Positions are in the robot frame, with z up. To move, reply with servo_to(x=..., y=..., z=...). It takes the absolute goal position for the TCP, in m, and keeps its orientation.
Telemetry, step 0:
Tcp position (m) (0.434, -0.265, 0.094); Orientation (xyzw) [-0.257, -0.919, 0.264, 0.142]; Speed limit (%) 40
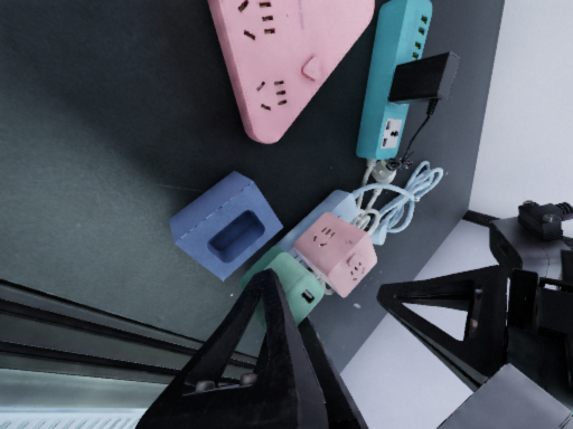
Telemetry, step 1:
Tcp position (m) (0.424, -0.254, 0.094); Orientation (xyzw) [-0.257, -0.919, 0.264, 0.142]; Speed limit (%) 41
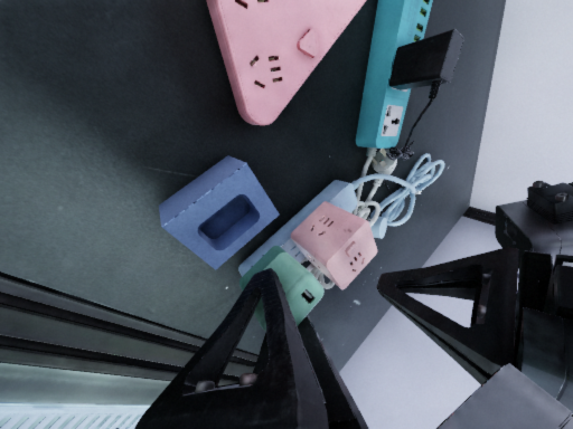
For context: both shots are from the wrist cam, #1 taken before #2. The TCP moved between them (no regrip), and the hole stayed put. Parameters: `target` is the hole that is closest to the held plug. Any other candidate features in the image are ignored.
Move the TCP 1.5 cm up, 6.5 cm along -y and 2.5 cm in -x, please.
servo_to(x=0.399, y=-0.319, z=0.109)
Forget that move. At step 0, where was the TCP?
(0.434, -0.265, 0.094)
